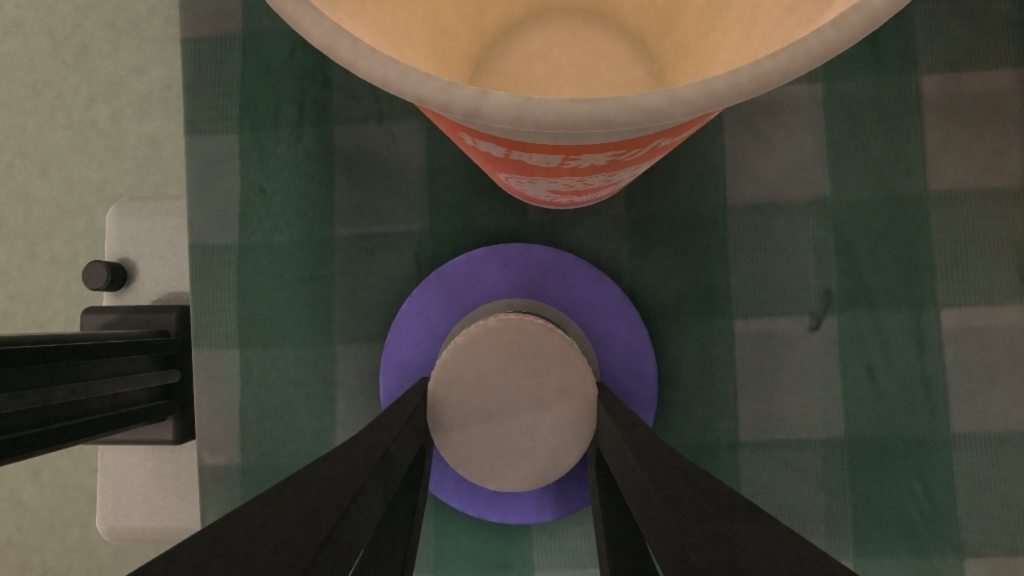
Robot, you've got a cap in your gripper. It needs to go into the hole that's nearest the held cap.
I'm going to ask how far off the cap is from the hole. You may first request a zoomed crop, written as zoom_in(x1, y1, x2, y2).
zoom_in(380, 240, 660, 520)
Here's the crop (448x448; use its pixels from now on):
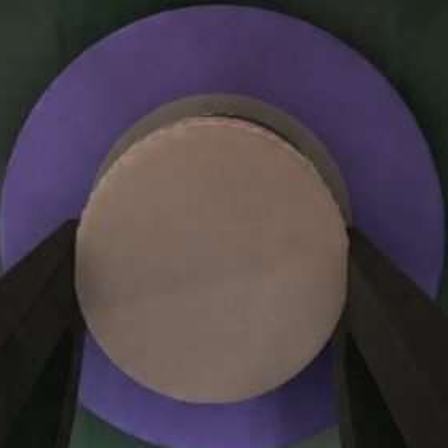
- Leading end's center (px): (211, 241)
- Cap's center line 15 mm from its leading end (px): (211, 262)
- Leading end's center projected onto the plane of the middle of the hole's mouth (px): (217, 228)
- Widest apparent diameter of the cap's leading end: 251 px
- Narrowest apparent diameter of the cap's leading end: 248 px
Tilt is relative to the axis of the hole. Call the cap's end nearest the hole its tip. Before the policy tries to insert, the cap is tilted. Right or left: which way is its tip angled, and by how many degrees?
Left, 4 degrees
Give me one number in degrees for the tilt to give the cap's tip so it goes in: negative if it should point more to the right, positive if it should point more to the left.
-4°
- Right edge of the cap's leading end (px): (336, 241)
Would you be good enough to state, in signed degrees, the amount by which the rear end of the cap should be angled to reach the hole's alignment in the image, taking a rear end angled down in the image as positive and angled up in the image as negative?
-2°
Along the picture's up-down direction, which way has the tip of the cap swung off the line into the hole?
Upward
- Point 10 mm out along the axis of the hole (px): (214, 235)
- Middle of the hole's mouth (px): (217, 226)
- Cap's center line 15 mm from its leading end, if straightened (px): (204, 258)
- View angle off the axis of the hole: 8°
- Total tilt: 4°
